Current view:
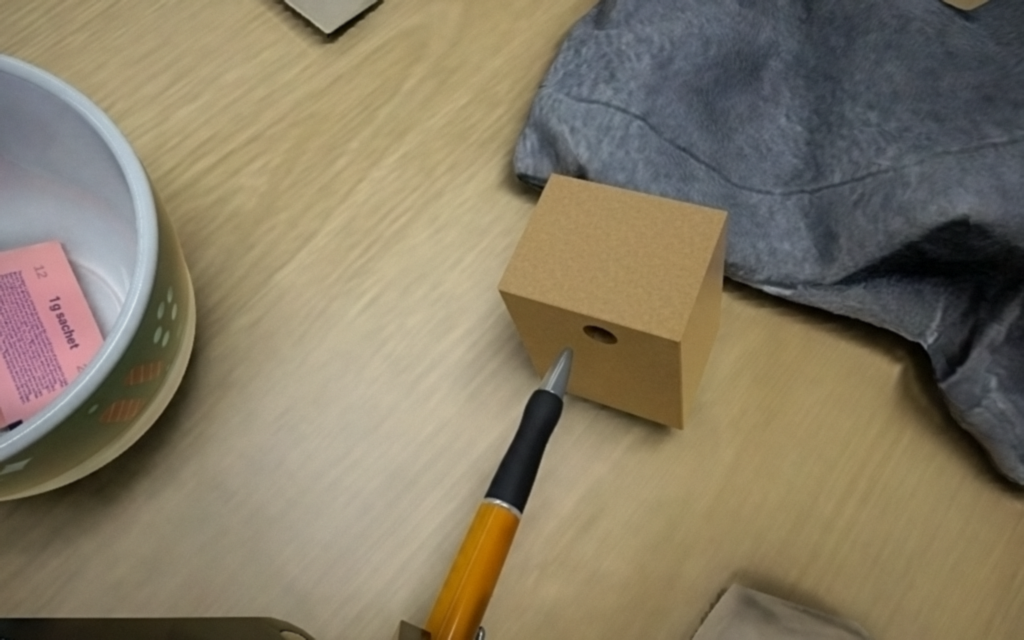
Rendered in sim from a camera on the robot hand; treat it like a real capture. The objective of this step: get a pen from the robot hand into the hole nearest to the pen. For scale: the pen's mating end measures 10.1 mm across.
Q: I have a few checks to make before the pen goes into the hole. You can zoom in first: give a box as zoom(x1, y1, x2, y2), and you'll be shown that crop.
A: zoom(460, 250, 690, 480)
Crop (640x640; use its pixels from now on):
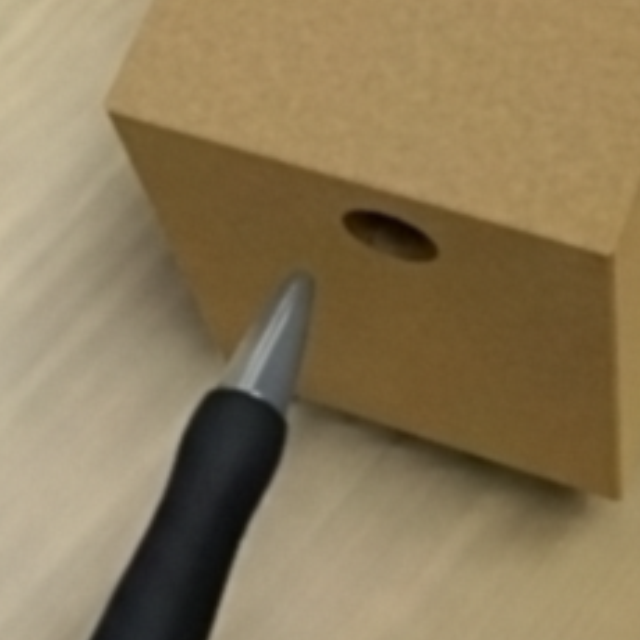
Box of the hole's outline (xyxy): [342, 209, 438, 262]
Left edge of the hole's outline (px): (342, 216)
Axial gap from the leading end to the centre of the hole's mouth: 8.7 mm

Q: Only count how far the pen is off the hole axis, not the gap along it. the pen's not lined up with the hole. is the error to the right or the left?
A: to the left

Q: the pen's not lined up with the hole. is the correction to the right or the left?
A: to the right
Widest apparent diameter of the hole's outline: 103 px
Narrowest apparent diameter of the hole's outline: 38 px

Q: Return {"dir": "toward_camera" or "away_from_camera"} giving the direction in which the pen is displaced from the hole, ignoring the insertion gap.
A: {"dir": "toward_camera"}

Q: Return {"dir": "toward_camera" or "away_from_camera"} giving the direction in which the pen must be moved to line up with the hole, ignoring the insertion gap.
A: {"dir": "away_from_camera"}
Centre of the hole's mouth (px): (389, 236)

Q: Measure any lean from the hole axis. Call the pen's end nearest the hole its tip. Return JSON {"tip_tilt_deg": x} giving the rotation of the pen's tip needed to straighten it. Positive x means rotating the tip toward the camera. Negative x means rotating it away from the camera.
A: {"tip_tilt_deg": 11}

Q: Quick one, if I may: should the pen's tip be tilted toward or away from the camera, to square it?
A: Toward

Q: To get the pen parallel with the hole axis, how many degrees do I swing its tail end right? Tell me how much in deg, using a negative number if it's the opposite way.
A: 0
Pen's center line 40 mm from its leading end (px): (164, 605)
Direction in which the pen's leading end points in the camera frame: [0.37, -0.77, 0.52]
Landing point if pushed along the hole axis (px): (333, 205)
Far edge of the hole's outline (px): (382, 253)
